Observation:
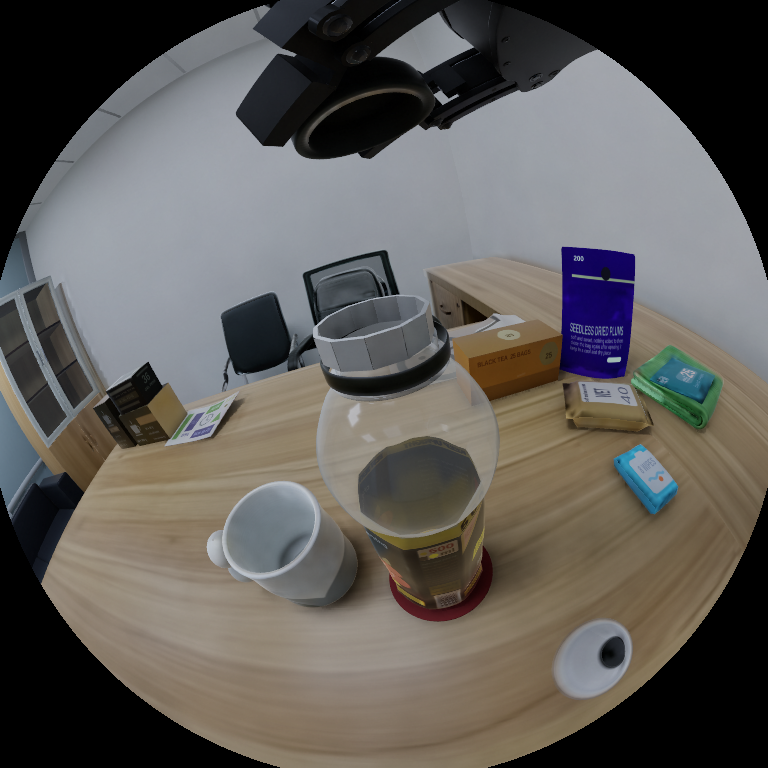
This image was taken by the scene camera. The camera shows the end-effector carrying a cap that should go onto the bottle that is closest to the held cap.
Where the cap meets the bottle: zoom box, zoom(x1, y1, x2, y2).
zoom(110, 0, 570, 460)
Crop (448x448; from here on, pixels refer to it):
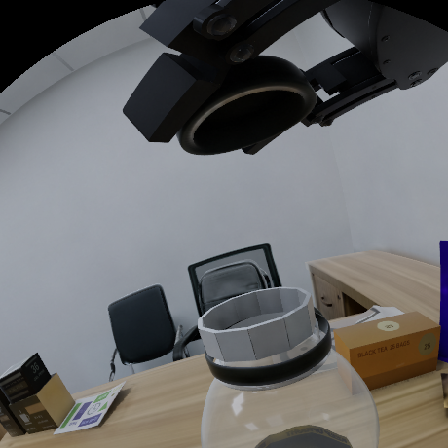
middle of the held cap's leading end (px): (249, 122)
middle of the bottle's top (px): (252, 305)
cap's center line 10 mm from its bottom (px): (237, 99)
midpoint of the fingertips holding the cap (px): (206, 129)
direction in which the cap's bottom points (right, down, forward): [0.37, 0.82, 0.43]
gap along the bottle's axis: 55.8 mm
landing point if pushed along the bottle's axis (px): (292, 292)
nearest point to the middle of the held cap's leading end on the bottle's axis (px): (203, 128)
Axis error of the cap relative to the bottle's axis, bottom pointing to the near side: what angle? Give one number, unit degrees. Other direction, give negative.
4.9
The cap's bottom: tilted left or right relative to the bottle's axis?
right
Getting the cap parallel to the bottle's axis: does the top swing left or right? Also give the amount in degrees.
right, 8.6°
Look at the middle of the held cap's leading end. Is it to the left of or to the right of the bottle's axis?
right
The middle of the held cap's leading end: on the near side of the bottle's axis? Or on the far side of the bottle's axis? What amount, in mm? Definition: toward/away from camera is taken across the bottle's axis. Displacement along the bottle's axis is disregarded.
far side, 4.4 mm
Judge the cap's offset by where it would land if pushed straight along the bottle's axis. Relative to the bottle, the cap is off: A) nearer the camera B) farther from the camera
B
